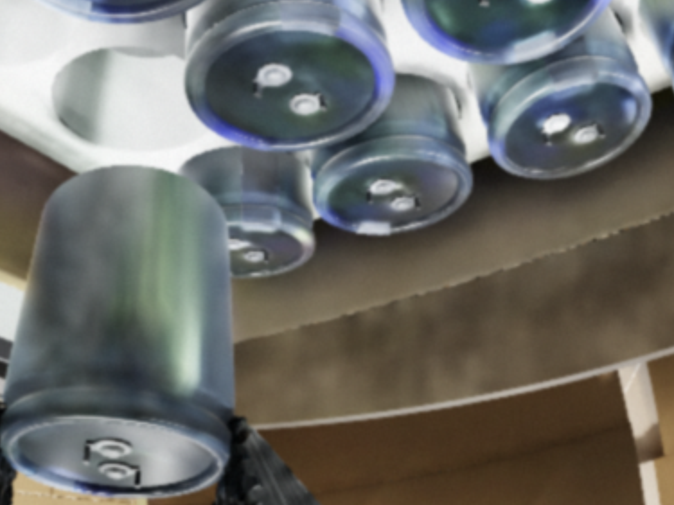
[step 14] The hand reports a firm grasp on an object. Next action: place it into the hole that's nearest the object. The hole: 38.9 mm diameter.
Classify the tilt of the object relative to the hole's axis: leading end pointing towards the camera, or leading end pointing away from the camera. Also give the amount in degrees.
Away, 15 deg

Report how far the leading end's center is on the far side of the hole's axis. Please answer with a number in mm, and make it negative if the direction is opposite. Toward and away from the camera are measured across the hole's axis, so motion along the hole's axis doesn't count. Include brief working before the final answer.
Leading end at x=134, y=230, hole at x=133, y=105
Gap along the axis ≈ 33.9 mm
Pushed straight in, it lands at x=147, y=101
Its miss has a component of 5.2 px towards the camera
Scale that way ≈ 2.65 px/mm
Offset = 5.2 / 2.65 = 2.0 mm
Answer: -2.0
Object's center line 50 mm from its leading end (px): x=113, y=465
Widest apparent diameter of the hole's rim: 167 px
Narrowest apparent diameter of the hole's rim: 103 px
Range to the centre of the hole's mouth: 14.5 cm
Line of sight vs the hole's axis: 52 deg
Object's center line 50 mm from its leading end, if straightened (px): x=109, y=480
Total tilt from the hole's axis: 15 deg
